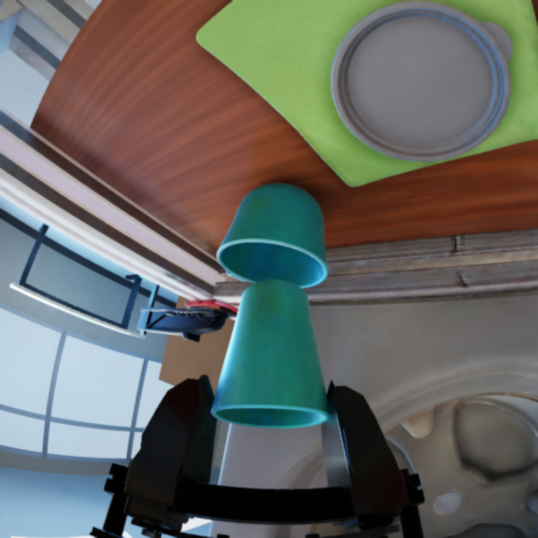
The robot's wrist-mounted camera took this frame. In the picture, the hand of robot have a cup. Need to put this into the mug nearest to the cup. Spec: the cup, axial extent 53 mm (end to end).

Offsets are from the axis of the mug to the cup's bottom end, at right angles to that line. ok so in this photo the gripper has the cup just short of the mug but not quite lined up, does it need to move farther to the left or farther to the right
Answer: farther to the left
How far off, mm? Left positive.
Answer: -4.1 mm
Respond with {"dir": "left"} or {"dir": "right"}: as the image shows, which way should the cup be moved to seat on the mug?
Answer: {"dir": "left"}
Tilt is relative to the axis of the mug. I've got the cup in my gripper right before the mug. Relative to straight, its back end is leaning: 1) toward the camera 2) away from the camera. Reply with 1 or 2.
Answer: 1
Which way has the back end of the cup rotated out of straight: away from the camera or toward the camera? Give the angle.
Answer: Toward the camera, 20°
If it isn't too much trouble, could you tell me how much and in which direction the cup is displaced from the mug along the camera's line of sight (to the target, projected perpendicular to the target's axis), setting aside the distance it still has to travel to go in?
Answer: 11.8 mm toward the camera
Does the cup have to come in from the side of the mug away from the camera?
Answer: No
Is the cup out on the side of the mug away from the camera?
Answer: No
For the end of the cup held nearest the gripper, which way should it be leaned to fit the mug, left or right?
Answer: left
